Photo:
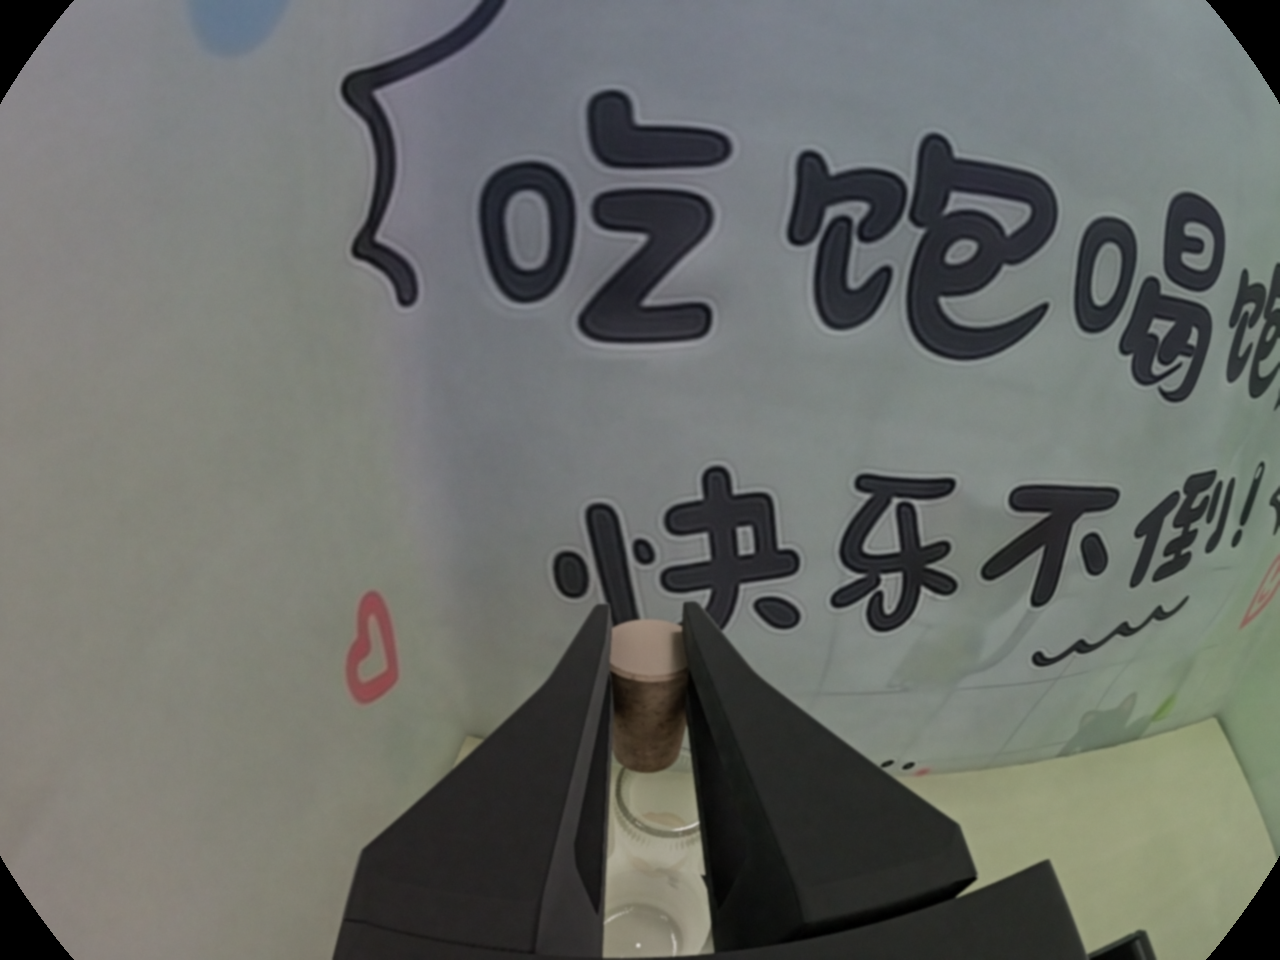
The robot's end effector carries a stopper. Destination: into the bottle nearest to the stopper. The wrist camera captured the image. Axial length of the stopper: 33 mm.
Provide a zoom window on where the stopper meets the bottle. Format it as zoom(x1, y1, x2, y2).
zoom(510, 590, 770, 850)
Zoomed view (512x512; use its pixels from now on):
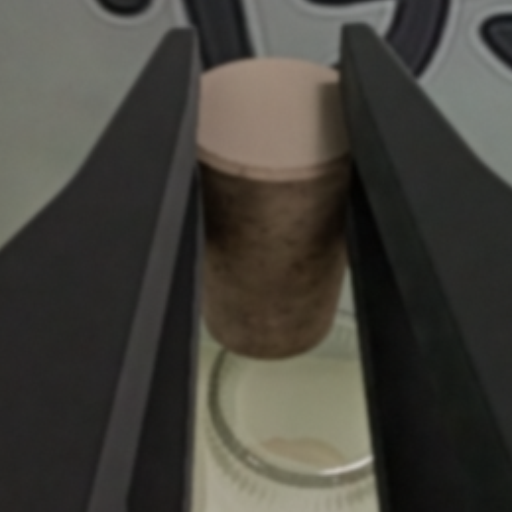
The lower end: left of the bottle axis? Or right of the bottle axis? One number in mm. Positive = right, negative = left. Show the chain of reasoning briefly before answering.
Lower end at x=268, y=317, bottle at x=315, y=388
Gap along the axis ≈ 6.6 mm
Pushed straight in, it lands at x=266, y=340
Its miss has a component of 54.9 px left
Scale that way ≈ 7.73 px/mm
Offset = 54.9 / 7.73 = 7.1 mm
Answer: -7.1
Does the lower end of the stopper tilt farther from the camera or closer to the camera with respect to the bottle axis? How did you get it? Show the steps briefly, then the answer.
If it were straight, the stopper would be seen about 29° from end-on
It's seen about 43° from end-on
Its top leans 43 - 29 = 14° farther from the camera, so its lower end points closer to the camera
Answer: closer
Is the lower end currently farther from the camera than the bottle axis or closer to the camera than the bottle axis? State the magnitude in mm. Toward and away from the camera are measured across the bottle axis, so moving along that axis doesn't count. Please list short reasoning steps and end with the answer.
Lower end at x=268, y=317, bottle at x=315, y=388
Gap along the axis ≈ 6.6 mm
Pushed straight in, it lands at x=266, y=340
Its miss has a component of 43.2 px farther from the camera
Scale that way ≈ 6.56 px/mm
Offset = 43.2 / 6.56 = 6.6 mm
Answer: farther, 6.6 mm
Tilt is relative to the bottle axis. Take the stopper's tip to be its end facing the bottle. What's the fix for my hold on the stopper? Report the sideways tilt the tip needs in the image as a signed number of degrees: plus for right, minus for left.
-2°
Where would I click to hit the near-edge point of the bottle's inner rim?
x=307, y=464
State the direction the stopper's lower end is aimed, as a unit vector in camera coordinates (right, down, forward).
[-0.02, 0.96, 0.29]
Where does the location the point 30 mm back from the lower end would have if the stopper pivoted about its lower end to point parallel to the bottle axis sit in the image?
x=278, y=180
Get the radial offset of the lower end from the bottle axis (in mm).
9.7 mm
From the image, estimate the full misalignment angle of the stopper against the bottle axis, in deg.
14°
